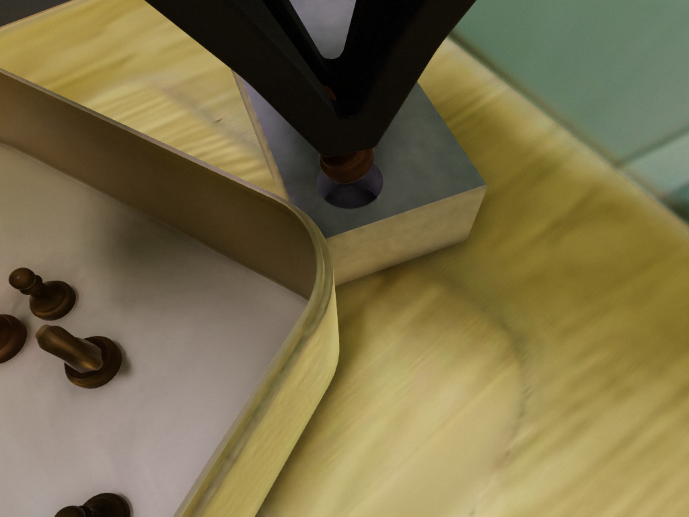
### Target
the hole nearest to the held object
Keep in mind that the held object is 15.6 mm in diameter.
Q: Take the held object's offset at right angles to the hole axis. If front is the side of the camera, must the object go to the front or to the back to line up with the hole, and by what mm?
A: To the front, 1 mm.

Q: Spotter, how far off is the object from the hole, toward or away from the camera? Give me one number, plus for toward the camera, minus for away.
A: -1 mm

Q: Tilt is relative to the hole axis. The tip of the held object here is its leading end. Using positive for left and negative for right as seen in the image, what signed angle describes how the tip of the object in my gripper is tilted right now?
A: -19°

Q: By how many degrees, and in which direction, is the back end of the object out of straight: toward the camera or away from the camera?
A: 3°, toward the camera

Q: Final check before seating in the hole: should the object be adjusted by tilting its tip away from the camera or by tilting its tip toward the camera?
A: It should be adjusted by tilting its tip 3° toward the camera.
